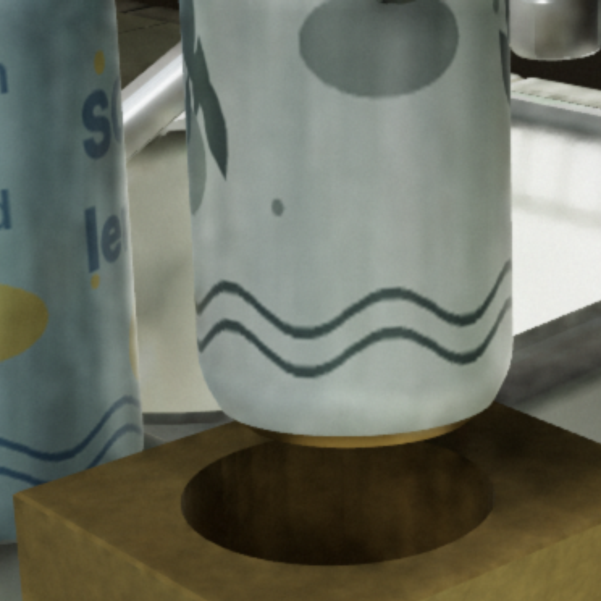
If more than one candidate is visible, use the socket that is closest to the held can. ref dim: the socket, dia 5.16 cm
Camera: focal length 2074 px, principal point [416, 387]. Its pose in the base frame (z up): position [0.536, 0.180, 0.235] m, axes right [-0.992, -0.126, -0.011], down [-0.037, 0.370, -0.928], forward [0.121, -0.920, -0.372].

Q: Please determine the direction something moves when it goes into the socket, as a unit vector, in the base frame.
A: [0.00, 0.00, -1.00]
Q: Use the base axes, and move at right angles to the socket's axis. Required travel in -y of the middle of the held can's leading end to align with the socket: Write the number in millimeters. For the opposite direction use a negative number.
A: -3.0
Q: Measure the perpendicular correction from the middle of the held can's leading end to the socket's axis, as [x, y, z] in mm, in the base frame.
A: [3.1, 3.0, 0.0]
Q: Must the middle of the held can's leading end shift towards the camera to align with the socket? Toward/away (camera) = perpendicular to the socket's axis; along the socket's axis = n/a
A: Yes
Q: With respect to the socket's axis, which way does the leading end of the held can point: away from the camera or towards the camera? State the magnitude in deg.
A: Towards, 6°
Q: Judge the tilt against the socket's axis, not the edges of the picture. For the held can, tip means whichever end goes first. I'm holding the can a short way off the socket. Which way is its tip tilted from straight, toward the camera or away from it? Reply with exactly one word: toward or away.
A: toward
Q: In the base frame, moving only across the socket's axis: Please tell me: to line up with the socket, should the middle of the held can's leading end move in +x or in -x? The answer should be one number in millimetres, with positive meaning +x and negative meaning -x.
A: 3.1
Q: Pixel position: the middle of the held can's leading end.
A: [357, 414]
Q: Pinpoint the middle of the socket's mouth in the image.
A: [338, 494]
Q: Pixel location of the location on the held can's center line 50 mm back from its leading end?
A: [348, 108]
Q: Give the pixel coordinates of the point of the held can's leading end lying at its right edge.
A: [482, 410]
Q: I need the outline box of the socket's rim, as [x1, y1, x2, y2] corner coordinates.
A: [180, 433, 495, 565]
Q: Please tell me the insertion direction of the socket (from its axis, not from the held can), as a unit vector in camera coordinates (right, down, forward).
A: [0.01, 0.93, 0.37]
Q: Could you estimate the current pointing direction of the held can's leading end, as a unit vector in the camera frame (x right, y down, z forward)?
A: [0.02, 0.96, 0.26]
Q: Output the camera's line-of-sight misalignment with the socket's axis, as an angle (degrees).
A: 65°
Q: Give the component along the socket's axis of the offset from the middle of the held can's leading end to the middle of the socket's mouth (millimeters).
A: 13.2 mm
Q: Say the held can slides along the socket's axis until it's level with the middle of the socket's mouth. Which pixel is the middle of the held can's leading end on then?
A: [359, 488]
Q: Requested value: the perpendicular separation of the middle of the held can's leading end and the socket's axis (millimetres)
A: 4.3 mm
